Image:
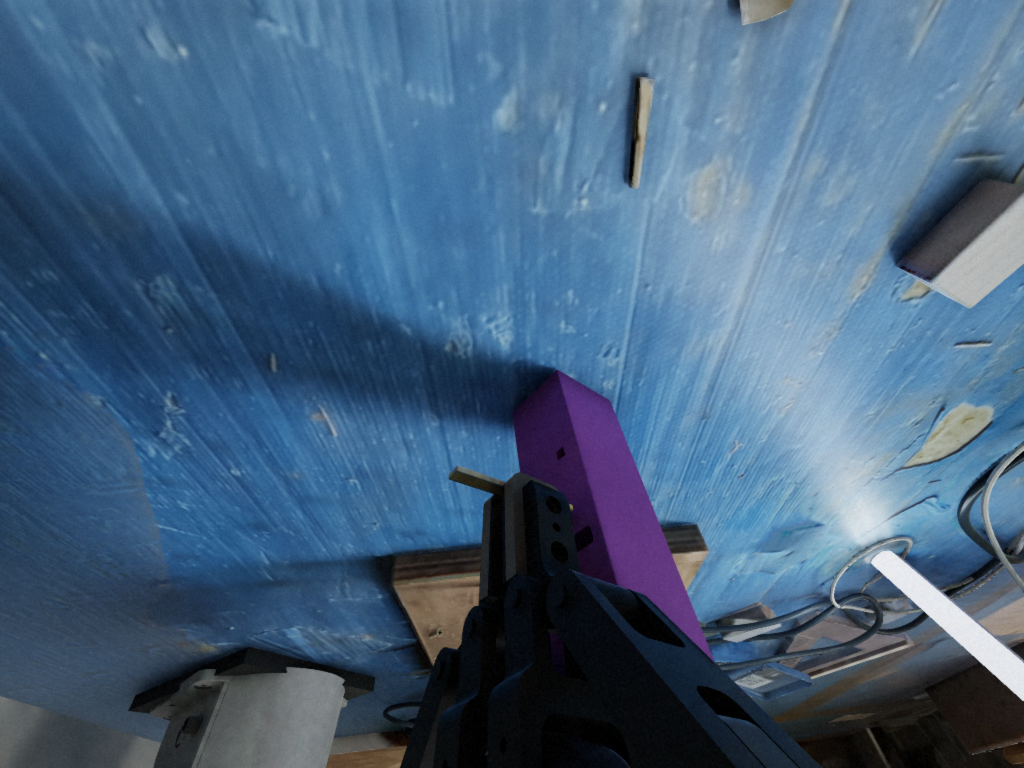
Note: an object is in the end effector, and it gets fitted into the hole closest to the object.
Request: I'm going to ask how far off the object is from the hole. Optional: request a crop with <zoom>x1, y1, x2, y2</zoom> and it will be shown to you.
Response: <zoom>520, 450, 650, 580</zoom>
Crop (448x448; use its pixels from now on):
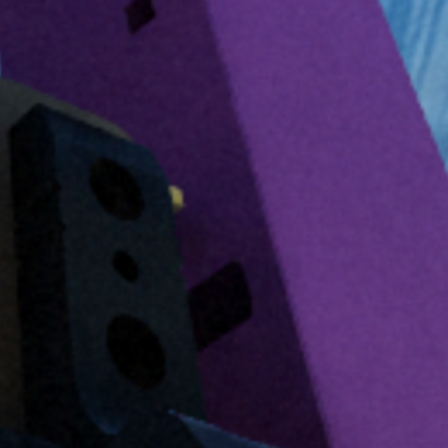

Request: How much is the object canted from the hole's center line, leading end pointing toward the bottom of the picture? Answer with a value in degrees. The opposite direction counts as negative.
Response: -2

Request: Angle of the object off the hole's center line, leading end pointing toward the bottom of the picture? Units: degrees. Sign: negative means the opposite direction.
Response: -2

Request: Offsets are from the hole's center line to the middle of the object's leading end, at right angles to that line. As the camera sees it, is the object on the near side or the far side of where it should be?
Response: the far side

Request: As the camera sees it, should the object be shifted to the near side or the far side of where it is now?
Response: the near side

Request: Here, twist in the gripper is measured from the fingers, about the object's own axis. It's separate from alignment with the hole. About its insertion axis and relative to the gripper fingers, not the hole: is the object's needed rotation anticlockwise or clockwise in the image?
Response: anticlockwise

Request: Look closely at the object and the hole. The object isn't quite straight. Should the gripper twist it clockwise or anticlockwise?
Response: anticlockwise

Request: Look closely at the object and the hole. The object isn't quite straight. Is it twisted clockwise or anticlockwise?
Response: clockwise

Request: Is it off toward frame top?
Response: Yes

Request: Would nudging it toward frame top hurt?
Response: Yes
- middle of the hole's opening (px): [209, 310]
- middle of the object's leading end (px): [170, 211]
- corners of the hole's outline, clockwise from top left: [167, 305], [239, 255], [255, 315], [179, 363]
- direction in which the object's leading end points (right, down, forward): [0.83, 0.38, 0.41]
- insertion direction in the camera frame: [0.78, 0.42, 0.46]
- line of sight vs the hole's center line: 46 deg
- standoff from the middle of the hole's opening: 2 mm
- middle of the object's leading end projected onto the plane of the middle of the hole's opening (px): [181, 215]
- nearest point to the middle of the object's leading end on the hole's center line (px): [198, 306]
